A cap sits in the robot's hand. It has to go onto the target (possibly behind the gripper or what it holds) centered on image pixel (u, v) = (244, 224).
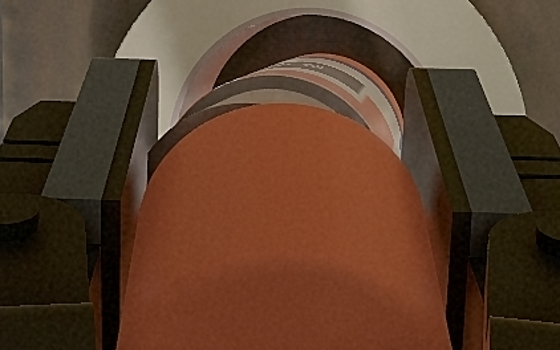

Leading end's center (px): (281, 236)
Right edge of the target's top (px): (367, 227)
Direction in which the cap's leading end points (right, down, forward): [0.02, -0.27, 0.96]

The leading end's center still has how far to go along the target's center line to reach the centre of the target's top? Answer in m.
Can't tell exactly when looking along the axis: probably 0.0000 to 0.0160 m. A look from the side would help.
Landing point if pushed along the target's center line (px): (288, 226)
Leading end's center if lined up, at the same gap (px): (236, 234)

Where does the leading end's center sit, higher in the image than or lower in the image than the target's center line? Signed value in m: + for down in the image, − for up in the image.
0.0001

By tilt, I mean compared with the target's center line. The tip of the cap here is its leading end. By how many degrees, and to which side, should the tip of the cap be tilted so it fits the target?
6° to the right

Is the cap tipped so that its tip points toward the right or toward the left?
Its tip points toward the left.

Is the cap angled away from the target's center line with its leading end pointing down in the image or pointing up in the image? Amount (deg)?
19° up

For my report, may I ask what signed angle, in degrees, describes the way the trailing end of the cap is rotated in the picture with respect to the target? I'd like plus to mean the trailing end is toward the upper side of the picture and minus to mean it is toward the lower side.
-19°
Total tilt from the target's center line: 20°
